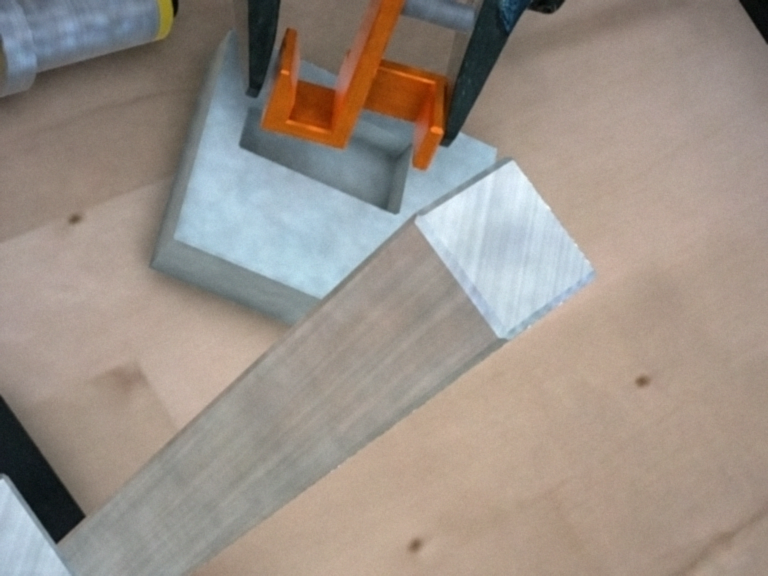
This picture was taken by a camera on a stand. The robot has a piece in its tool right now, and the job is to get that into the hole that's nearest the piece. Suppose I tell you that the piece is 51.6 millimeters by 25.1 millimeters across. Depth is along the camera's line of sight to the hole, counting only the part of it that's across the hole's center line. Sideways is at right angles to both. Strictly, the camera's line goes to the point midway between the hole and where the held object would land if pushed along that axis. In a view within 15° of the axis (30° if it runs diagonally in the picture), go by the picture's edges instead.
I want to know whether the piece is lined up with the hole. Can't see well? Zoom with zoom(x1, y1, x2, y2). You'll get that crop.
zoom(120, 0, 460, 340)
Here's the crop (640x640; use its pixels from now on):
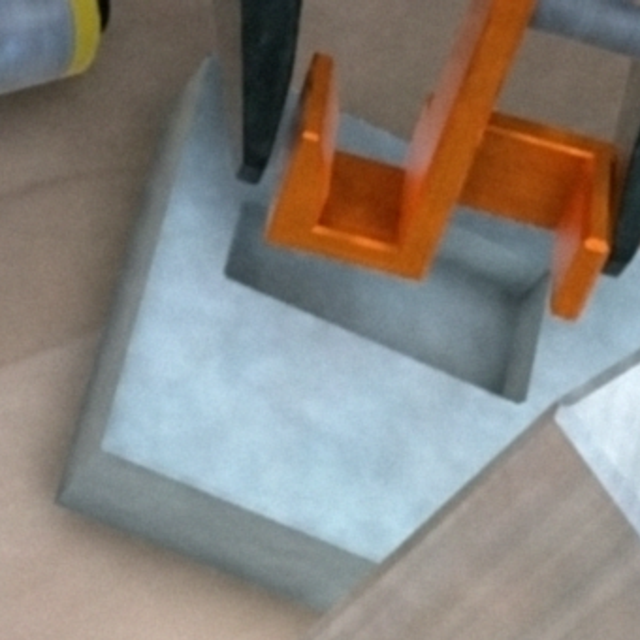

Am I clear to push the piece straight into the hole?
No. Swing the piece's upper end 15 degrees right and 6 degrees to the near side, pivoting on its lower end. Then push it straight in.
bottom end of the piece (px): (427, 232)
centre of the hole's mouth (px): (392, 272)
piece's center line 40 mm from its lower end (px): (500, 48)
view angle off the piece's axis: 48 degrees
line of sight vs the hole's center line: 39 degrees
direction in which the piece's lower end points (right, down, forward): [-0.29, 0.63, 0.72]
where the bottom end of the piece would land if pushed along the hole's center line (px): (392, 269)
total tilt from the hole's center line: 17 degrees
